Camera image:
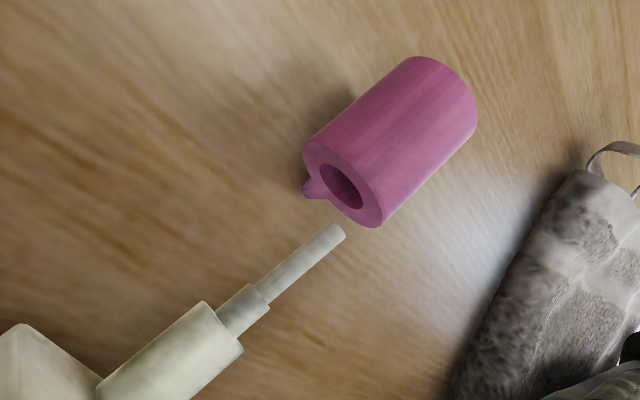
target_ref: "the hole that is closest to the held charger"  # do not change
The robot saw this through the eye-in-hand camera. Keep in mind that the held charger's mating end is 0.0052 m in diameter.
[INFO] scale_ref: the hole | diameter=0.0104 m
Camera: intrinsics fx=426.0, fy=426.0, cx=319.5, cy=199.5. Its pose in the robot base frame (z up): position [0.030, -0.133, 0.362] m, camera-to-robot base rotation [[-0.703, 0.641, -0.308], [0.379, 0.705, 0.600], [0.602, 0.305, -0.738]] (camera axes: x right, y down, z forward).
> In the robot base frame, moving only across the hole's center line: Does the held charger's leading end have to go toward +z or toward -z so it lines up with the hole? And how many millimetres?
4 mm -z
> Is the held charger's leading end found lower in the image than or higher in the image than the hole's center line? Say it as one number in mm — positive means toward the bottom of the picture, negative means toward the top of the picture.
5
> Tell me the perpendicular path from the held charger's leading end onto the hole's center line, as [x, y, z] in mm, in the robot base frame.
[0.0, -3.2, -4.0]
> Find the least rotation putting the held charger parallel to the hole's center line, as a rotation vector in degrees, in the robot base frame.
[0, -3, 2]
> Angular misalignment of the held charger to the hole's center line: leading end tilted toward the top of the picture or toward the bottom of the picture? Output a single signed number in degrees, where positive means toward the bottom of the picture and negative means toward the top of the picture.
3.7
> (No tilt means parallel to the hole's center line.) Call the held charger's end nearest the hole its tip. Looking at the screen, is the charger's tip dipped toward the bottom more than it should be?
Yes
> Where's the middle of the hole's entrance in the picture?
[340, 186]
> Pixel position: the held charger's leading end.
[338, 229]
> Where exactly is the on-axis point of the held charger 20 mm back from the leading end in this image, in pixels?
[242, 309]
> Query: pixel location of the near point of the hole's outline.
[348, 178]
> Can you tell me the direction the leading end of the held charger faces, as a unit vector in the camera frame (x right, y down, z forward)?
[0.75, -0.60, 0.29]
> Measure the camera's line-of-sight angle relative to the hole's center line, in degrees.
68.8
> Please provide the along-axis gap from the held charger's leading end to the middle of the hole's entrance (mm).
6
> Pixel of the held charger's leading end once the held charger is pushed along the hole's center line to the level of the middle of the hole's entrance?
[361, 206]
